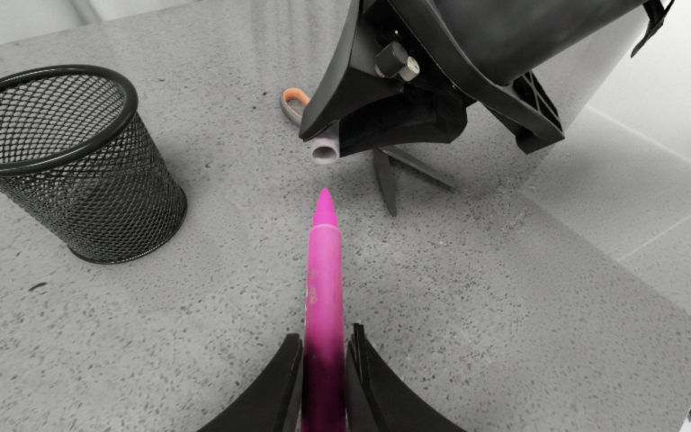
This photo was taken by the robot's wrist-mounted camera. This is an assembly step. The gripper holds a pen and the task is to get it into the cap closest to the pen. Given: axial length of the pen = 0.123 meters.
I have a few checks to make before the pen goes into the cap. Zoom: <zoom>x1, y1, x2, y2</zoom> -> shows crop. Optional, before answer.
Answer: <zoom>270, 130, 380, 240</zoom>
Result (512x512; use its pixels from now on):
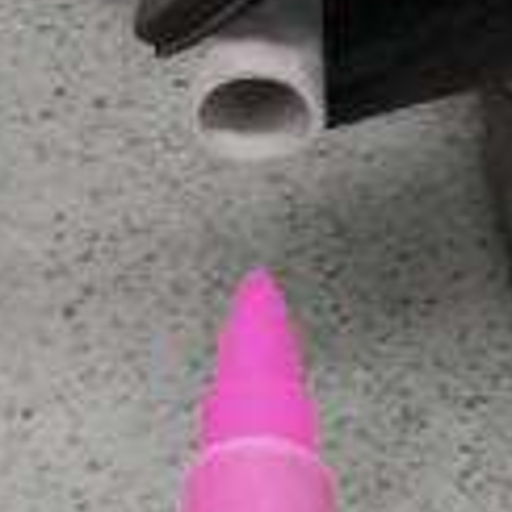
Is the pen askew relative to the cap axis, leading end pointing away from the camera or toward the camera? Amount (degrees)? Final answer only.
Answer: 1° toward
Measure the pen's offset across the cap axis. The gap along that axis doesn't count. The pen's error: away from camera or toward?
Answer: Away from the camera.
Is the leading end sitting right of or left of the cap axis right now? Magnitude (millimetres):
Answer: 0 mm
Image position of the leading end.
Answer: [257, 273]
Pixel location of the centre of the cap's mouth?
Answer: [255, 117]
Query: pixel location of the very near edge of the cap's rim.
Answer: [255, 76]
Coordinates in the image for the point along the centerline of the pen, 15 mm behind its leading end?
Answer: [257, 389]
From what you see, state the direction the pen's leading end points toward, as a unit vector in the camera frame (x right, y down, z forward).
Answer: [-0.03, -0.84, 0.54]
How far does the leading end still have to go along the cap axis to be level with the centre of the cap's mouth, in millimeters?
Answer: 18 mm
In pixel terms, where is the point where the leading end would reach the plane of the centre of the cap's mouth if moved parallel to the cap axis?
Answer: [258, 149]
